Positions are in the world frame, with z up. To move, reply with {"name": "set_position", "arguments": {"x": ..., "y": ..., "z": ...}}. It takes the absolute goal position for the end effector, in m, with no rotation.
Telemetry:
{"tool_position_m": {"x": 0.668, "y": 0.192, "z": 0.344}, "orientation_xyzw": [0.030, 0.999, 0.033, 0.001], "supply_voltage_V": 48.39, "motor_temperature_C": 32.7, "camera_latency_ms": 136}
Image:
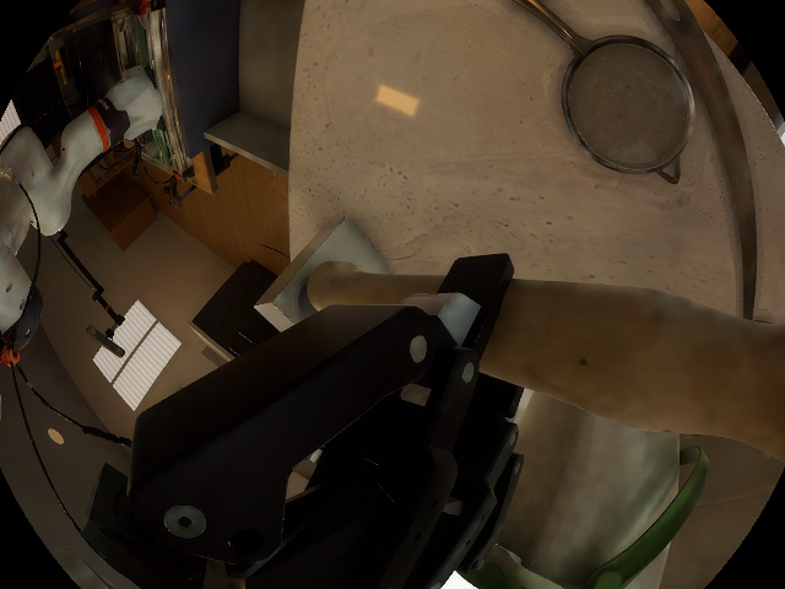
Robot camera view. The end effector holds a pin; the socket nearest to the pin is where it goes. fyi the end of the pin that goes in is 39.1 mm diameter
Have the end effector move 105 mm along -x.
{"name": "set_position", "arguments": {"x": 0.563, "y": 0.192, "z": 0.344}}
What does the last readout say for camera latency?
136 ms
